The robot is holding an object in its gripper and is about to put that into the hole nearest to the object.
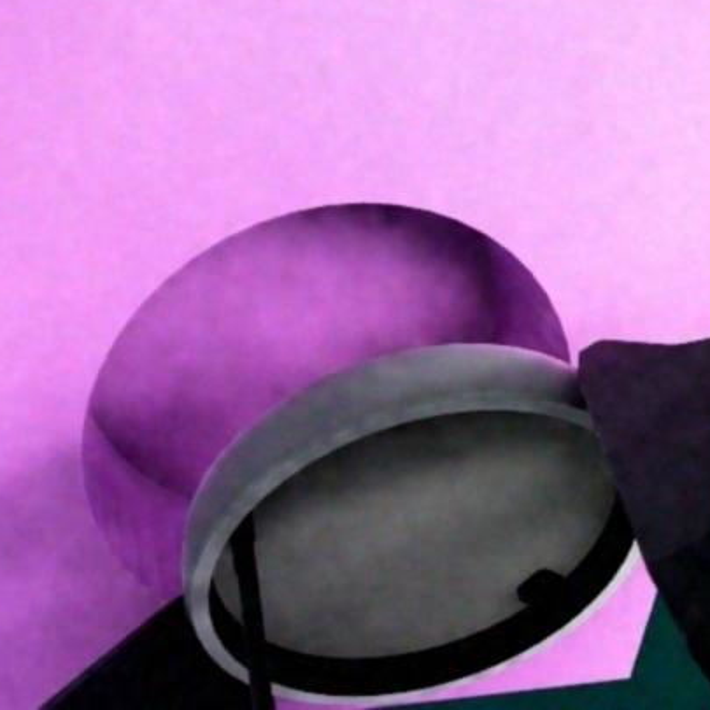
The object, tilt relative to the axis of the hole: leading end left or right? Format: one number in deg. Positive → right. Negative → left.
7
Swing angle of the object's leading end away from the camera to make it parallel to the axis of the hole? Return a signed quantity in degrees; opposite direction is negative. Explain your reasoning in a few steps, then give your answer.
If it were straight, the object would be seen about 40° from end-on
It's seen about 52° from end-on
Its tail end leans 52 - 40 = 12° away from the camera, so its leading end points toward the camera
=> 12
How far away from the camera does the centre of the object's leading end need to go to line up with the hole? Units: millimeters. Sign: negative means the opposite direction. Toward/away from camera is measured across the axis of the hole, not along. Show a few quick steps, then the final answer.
Leading end at (411, 500), hole at (344, 438)
Gap along the axis ≈ 7.7 mm
Pushed straight in, it lands at (391, 461)
Its miss has a component of 41.4 px away from the camera
Scale that way ≈ 7.37 px/mm
Offset = 41.4 / 7.37 = 5.6 mm
=> -5.6
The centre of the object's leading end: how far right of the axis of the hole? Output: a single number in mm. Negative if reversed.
3.6
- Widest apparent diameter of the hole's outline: 507 px
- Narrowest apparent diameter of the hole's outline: 412 px
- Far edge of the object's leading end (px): (466, 608)
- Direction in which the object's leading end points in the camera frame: [-0.26, -0.64, 0.72]
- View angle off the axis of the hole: 35°
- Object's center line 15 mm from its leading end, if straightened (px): (458, 592)
